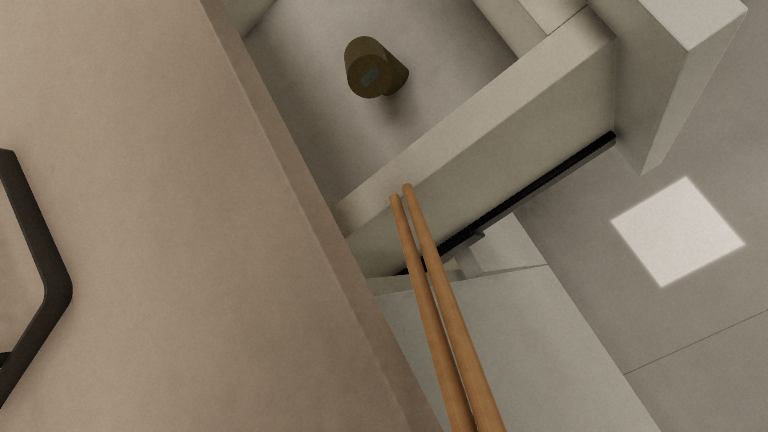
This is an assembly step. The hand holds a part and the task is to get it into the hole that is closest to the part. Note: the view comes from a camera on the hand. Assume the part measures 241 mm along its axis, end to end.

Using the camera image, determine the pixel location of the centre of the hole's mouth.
[369, 77]
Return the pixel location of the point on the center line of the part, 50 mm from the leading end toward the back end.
[426, 272]
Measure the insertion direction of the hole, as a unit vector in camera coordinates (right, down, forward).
[-0.12, -0.61, 0.78]
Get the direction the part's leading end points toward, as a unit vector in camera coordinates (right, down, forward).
[-0.15, -0.61, 0.78]
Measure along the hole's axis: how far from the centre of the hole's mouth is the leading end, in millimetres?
134.3 mm
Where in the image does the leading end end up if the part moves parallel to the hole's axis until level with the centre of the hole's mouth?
[370, 80]
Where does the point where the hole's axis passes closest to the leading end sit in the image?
[399, 187]
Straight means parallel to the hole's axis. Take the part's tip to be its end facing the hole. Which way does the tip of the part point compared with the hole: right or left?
Left
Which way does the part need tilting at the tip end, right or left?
Right
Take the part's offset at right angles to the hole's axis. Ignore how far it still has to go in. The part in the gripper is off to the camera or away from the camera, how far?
Away from the camera, 2.1 mm.
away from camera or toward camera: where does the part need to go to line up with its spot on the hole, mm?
toward camera, 2.1 mm
